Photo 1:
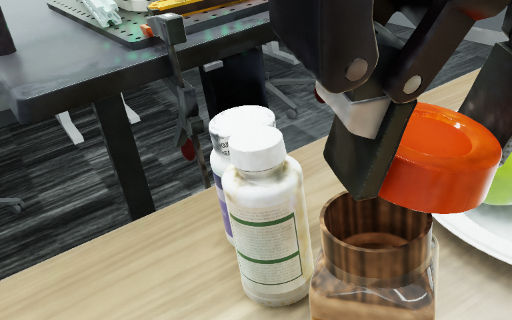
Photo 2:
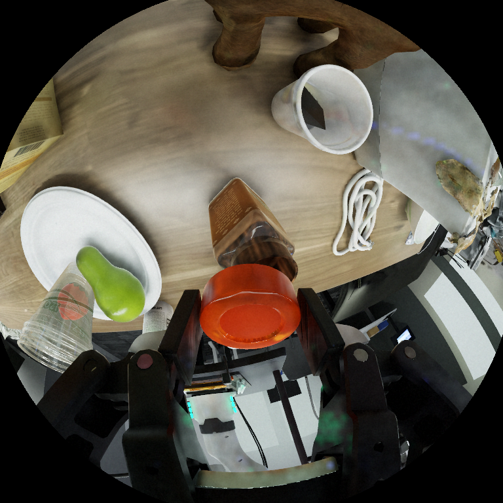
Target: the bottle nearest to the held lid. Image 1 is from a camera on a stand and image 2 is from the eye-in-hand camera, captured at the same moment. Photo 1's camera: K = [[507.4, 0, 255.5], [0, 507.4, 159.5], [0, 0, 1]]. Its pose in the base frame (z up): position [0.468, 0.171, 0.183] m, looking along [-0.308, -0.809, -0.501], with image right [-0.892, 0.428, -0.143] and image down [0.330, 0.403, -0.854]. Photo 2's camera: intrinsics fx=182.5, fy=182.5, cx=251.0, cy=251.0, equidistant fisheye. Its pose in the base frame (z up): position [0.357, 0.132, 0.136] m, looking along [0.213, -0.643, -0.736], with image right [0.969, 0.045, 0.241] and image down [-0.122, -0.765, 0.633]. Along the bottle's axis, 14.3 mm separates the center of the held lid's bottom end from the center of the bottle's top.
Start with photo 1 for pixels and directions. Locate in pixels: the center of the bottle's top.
[374, 215]
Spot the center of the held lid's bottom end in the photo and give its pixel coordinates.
[416, 171]
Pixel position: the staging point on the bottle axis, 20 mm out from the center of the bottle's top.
[372, 166]
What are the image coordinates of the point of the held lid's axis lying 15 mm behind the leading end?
[429, 132]
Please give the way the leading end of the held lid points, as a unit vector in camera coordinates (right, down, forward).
[-0.09, 0.83, 0.55]
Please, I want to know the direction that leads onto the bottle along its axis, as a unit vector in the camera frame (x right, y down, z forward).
[0.14, 0.85, 0.50]
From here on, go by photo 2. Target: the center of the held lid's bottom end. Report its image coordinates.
[249, 300]
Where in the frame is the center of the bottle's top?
[267, 279]
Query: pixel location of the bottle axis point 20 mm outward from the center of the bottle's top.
[279, 309]
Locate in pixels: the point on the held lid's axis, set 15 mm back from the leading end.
[251, 326]
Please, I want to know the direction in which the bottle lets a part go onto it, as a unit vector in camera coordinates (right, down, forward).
[-0.24, -0.63, 0.74]
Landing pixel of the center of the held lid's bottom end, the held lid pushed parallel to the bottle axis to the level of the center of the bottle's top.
[242, 279]
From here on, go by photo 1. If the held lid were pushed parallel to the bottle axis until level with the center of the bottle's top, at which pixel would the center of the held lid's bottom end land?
[415, 206]
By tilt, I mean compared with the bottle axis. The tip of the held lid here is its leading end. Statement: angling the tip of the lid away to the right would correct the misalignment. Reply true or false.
true
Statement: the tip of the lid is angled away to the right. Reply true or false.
false
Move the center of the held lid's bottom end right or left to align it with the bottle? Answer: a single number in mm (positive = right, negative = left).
-13.8
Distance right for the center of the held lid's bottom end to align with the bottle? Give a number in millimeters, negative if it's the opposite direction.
-13.8
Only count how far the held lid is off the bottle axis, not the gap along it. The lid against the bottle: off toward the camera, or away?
away
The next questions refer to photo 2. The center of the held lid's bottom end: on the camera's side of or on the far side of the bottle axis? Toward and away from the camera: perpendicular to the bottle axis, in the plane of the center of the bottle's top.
camera's side
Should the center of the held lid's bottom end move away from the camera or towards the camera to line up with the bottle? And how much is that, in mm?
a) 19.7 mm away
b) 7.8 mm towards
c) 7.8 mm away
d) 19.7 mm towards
c
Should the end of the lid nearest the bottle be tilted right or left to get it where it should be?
left
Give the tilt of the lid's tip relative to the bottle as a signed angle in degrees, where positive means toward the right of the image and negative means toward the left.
+8°
